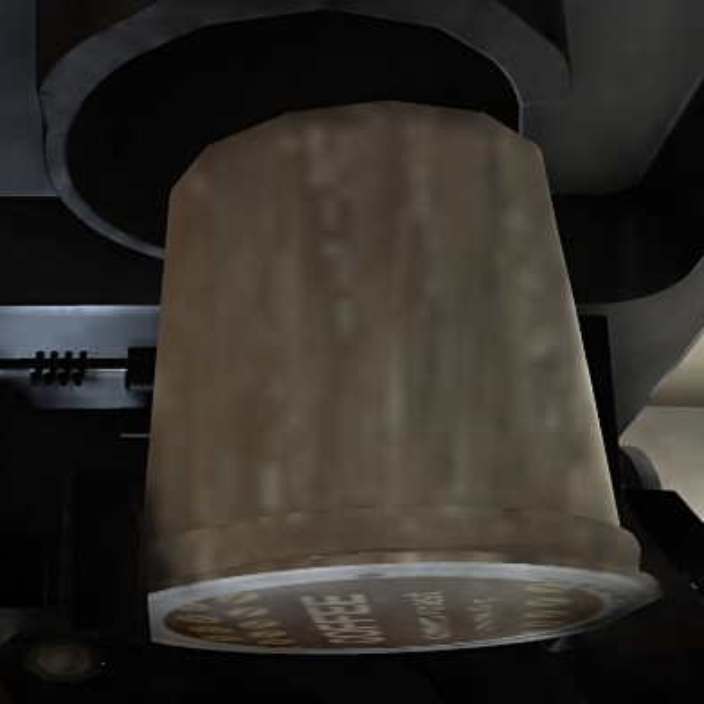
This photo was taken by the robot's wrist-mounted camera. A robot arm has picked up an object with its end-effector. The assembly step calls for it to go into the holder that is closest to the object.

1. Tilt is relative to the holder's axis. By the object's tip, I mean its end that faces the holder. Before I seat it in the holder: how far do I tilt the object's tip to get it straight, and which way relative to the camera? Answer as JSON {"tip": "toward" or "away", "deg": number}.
{"tip": "away", "deg": 8}
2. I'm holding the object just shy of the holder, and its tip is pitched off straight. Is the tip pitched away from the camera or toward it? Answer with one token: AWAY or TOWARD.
TOWARD
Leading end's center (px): (354, 181)
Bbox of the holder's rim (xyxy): [67, 6, 516, 259]
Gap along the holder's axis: 6.1 mm
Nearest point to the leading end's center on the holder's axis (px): (292, 198)
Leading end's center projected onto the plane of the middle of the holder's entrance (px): (349, 130)
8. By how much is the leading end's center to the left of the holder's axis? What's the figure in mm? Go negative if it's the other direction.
-6.3
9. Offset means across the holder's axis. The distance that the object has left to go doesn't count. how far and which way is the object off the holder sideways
6.3 mm right
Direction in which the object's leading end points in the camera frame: [-0.01, -0.98, 0.22]
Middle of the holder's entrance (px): (288, 148)
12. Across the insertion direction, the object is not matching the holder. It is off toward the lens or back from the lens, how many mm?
Toward the lens, 1.7 mm.
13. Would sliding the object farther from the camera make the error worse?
No
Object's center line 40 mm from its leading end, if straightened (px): (388, 555)
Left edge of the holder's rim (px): (70, 175)
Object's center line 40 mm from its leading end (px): (377, 572)
